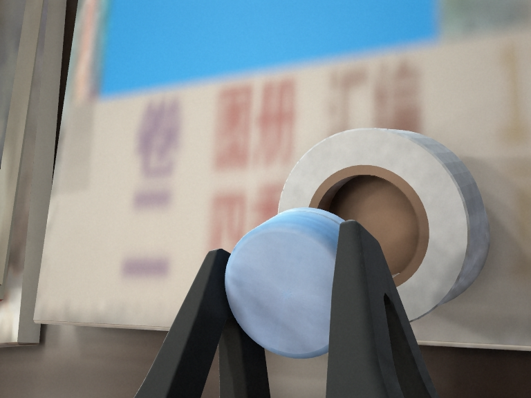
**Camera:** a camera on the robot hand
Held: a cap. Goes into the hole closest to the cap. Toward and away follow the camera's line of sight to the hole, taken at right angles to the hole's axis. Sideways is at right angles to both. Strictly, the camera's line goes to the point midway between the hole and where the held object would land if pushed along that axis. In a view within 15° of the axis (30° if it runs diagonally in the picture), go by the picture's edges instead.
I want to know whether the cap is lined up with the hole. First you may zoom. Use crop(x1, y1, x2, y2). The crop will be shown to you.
crop(230, 120, 480, 370)
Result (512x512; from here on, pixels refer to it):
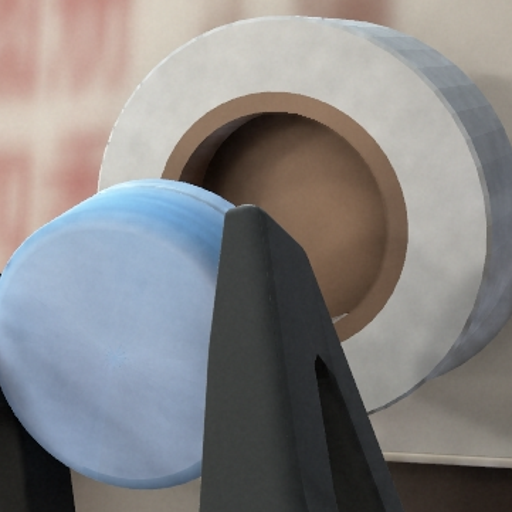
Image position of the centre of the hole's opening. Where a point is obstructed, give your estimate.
(274, 223)
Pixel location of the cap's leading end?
(165, 308)
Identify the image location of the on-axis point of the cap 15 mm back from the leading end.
(116, 354)
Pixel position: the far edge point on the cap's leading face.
(60, 351)
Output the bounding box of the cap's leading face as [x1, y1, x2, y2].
[45, 177, 298, 433]
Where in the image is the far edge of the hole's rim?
(182, 263)
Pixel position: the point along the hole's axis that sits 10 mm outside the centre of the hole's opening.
(247, 234)
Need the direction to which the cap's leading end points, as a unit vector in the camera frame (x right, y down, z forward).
[0.41, -0.20, 0.89]
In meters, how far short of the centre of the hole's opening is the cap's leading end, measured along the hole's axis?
0.0341 m
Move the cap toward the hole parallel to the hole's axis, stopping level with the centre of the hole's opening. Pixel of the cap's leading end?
(272, 259)
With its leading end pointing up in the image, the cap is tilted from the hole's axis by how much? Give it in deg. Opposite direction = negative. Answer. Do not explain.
+9
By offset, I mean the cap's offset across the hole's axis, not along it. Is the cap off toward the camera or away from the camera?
away from the camera
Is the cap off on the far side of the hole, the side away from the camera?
Yes
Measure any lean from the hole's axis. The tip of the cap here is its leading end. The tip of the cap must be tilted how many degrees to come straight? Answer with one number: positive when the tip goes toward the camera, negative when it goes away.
+3°
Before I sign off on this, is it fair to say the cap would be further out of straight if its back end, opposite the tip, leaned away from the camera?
No
